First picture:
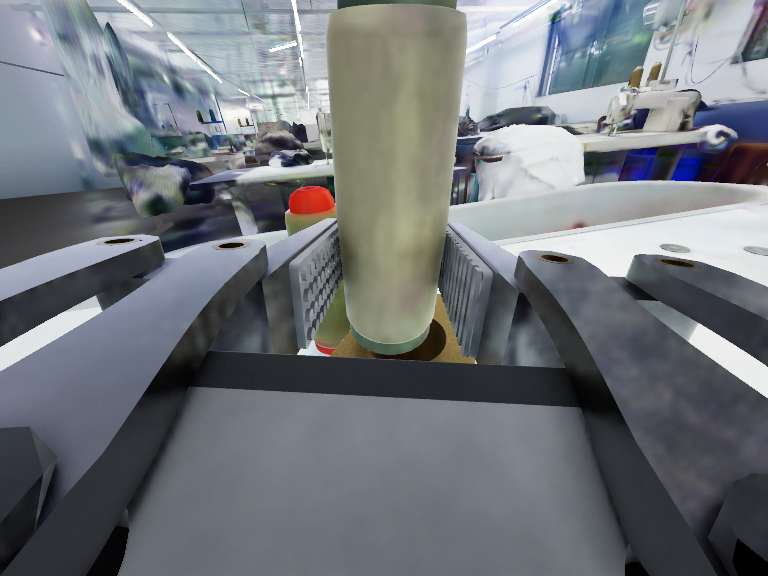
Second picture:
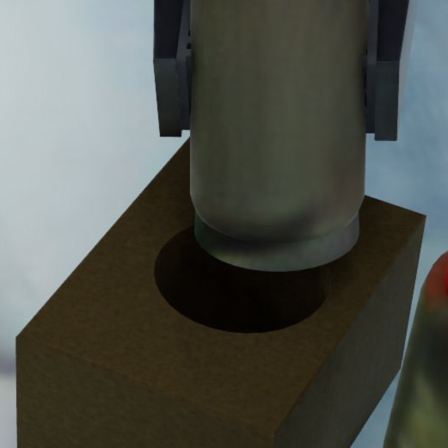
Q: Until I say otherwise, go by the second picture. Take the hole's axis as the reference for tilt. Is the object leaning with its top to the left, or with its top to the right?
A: Top to the left
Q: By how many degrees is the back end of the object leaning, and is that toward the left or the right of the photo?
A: 4°, toward the left.
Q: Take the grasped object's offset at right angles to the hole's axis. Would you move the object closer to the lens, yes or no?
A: Yes
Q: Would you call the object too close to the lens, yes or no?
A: No
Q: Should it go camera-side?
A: Yes.
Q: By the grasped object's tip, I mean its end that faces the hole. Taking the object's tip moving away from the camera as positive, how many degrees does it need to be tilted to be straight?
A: 9°
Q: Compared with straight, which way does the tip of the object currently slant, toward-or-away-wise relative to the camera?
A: Toward the camera
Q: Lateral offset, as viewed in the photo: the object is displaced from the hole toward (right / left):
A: Right
